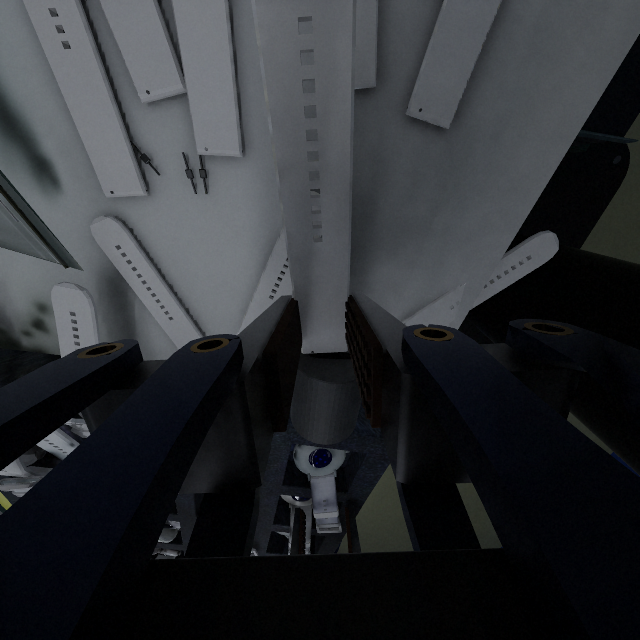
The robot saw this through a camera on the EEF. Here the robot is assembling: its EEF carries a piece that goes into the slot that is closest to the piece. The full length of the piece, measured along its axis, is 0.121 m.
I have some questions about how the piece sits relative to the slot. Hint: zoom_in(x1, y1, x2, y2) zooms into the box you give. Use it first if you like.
zoom_in(260, 130, 520, 390)
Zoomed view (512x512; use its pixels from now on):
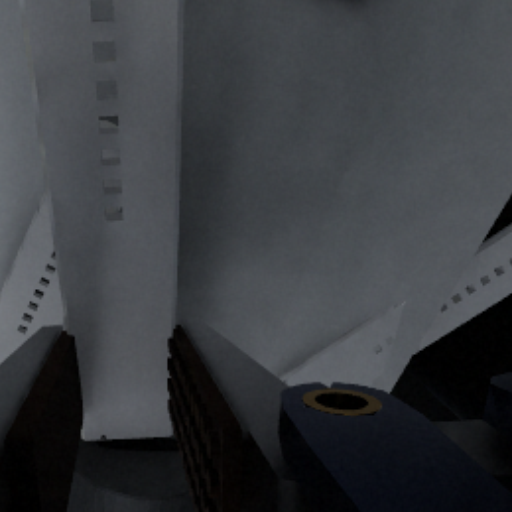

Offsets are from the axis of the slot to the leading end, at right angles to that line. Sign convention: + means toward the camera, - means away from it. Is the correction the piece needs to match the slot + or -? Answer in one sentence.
The correction is -.

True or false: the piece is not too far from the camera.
True

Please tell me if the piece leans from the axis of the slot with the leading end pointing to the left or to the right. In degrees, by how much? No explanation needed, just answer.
right, 7°

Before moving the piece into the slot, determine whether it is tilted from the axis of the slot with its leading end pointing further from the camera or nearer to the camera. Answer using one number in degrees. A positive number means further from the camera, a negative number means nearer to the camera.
12

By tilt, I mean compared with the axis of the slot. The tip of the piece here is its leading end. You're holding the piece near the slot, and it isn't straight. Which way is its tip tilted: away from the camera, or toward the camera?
away
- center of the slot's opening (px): (140, 443)
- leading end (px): (127, 435)
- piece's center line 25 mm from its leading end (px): (122, 353)
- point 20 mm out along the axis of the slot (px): (150, 372)
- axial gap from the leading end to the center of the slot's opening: 3 mm
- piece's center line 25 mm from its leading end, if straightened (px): (138, 342)
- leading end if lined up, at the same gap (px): (142, 434)
